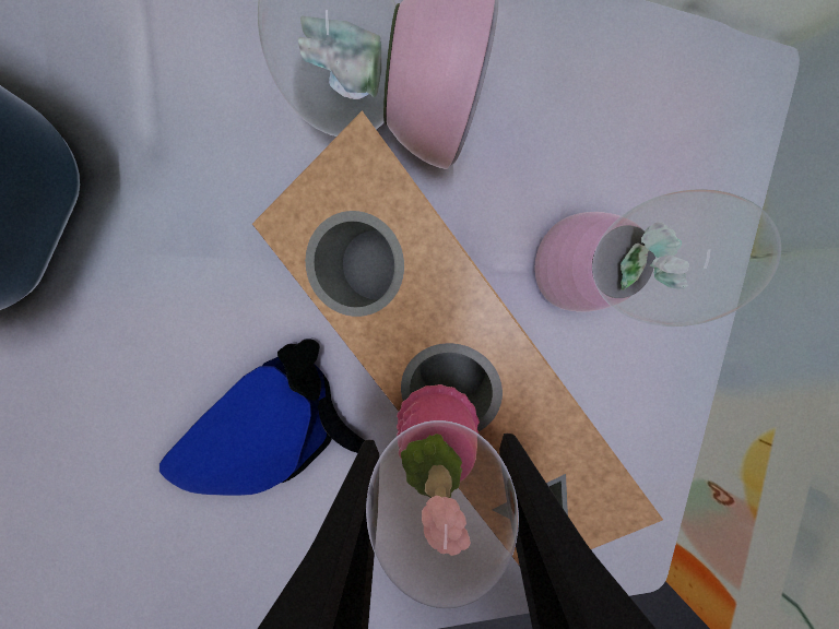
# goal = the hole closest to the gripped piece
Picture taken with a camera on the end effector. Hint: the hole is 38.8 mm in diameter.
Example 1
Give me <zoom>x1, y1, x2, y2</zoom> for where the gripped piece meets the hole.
<zoom>300, 219, 710, 629</zoom>
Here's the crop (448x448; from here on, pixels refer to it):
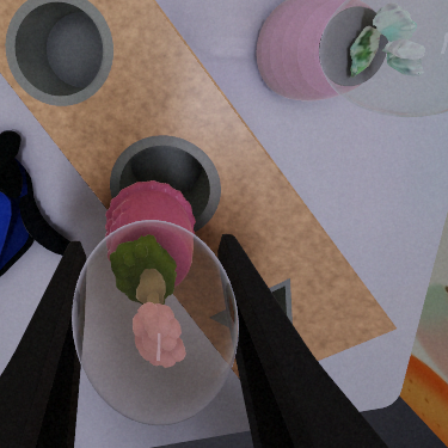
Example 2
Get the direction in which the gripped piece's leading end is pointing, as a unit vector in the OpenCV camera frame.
[0.04, -0.17, 0.99]
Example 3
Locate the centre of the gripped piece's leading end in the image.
[149, 220]
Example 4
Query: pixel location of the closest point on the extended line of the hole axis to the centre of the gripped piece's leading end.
[163, 193]
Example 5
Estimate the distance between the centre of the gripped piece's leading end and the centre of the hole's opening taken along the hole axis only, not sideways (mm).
4.1
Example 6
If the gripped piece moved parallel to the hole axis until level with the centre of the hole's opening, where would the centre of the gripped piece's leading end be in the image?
[150, 214]
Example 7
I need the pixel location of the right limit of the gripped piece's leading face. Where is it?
[193, 224]
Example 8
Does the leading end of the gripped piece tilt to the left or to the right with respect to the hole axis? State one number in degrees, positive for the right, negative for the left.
-6
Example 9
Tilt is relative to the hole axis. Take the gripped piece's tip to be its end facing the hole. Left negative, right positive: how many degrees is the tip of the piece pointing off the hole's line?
-6°
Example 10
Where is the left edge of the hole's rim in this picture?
[119, 181]
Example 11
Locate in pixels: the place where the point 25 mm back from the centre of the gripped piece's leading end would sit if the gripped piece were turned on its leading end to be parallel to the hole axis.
[143, 261]
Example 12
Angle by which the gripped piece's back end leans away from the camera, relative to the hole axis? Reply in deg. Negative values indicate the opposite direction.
-1
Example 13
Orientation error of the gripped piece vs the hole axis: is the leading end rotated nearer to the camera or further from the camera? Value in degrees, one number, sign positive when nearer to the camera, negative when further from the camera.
-1
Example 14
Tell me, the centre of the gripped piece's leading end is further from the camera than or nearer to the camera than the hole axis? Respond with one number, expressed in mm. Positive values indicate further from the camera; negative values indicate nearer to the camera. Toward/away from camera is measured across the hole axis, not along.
+13.4
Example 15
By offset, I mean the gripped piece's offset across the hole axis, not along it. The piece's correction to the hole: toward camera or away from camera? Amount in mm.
Toward camera, 13.4 mm.
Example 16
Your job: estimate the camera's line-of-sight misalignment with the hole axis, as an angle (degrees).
26
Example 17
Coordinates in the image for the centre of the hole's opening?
[163, 188]
